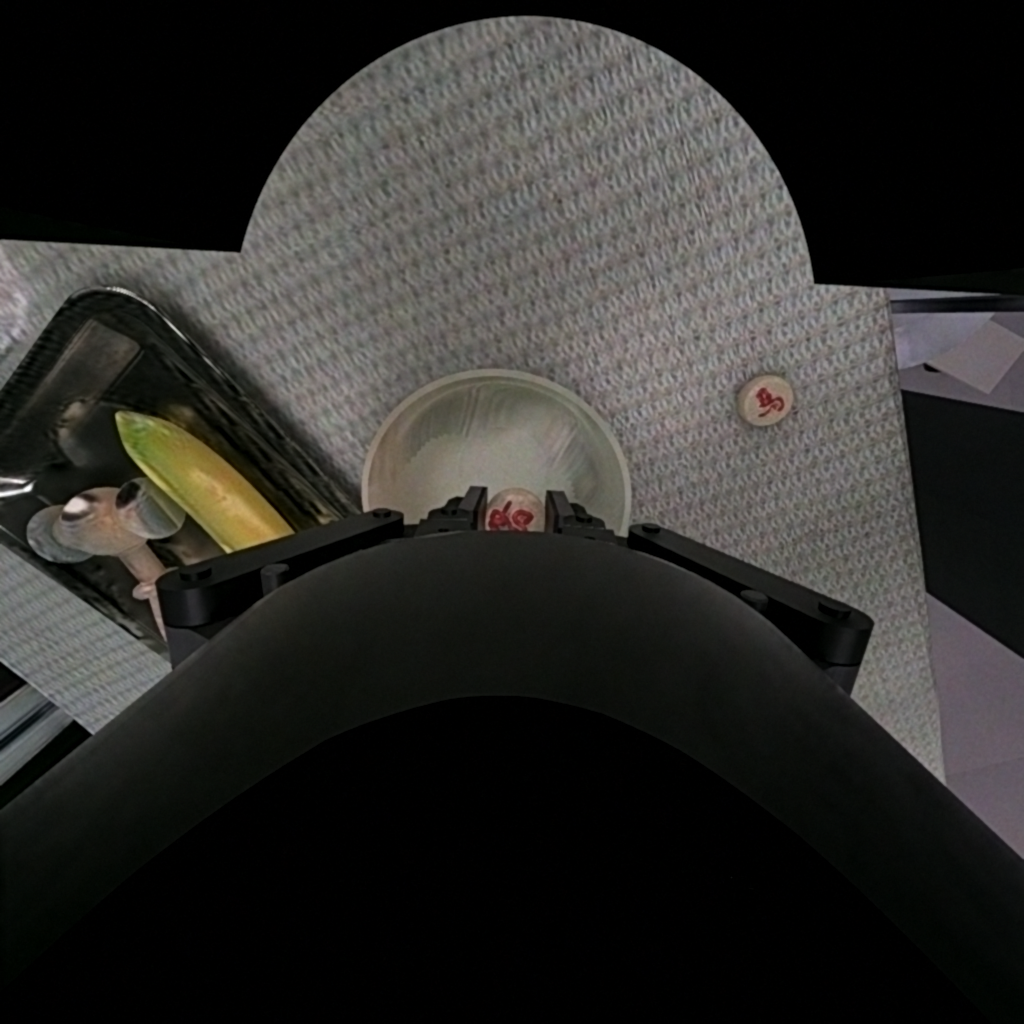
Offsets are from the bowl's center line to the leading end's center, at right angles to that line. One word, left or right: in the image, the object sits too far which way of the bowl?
right

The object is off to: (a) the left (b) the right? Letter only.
b

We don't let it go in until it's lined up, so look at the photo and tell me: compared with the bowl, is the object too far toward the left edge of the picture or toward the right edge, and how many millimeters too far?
Toward the right edge, 8.7 mm

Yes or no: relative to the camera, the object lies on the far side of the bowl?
No

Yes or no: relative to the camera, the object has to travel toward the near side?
No

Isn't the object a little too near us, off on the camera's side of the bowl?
Yes

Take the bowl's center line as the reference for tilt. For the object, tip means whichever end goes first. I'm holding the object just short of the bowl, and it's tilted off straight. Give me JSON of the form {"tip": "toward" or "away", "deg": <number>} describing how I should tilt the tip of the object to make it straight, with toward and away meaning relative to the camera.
{"tip": "toward", "deg": 4}

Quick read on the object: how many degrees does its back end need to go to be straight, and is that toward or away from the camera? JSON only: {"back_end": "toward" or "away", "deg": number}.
{"back_end": "away", "deg": 4}

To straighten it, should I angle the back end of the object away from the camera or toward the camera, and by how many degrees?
Away from the camera, 4 degrees
